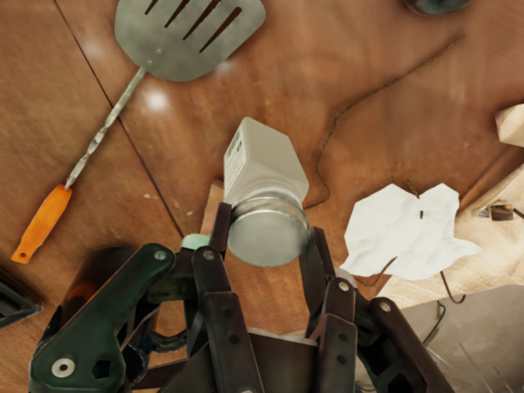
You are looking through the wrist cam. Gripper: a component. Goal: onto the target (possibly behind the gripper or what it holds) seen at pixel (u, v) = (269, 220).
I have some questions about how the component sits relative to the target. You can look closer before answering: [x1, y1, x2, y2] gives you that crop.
[190, 150, 340, 300]
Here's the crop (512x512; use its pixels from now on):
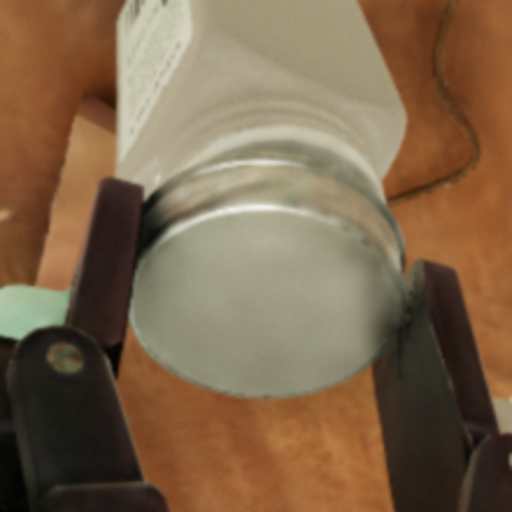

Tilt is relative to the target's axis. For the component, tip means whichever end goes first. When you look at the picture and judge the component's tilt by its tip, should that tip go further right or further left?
The tip should go further left.

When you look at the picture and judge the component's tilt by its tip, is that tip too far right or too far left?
The tip is too far right.

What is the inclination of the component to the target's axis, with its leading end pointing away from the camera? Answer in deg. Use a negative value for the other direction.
-6

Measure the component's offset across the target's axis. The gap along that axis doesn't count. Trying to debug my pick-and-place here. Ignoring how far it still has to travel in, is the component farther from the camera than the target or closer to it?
Closer

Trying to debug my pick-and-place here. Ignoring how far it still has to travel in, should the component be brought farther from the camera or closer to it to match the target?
Farther

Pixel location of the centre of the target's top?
(272, 240)

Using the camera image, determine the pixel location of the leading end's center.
(264, 259)

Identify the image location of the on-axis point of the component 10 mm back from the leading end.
(263, 304)

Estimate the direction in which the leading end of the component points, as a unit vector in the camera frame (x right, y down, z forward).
[0.03, -0.62, 0.79]

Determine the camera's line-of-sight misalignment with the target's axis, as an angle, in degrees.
36 degrees

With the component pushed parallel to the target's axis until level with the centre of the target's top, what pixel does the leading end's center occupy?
(261, 238)
